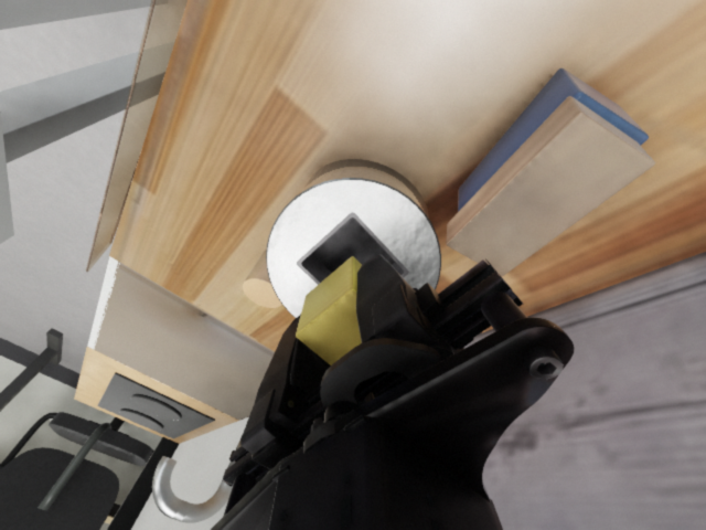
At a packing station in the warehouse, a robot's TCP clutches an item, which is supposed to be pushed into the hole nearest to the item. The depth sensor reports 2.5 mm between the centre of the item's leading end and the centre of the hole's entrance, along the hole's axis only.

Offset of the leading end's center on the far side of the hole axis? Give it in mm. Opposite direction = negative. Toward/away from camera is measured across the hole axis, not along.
+12.8
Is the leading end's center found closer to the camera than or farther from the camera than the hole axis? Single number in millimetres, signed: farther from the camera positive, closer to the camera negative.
+12.8
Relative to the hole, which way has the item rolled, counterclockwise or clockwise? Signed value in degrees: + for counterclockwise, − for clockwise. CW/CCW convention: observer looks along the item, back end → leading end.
0
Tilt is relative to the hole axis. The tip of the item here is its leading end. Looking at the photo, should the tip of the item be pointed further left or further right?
It should be pointed further right.
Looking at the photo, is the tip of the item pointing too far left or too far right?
It's pointing too far left.
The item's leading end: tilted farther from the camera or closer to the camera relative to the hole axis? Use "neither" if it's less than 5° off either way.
neither
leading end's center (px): (352, 298)
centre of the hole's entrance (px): (352, 267)
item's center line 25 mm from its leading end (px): (352, 333)
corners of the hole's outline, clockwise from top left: (300, 263), (352, 216), (405, 272), (352, 313)
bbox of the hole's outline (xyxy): [300, 216, 405, 313]
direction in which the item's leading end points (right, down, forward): [0.00, -0.41, 0.91]
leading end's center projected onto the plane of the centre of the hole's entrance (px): (352, 295)
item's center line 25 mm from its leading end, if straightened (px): (348, 332)
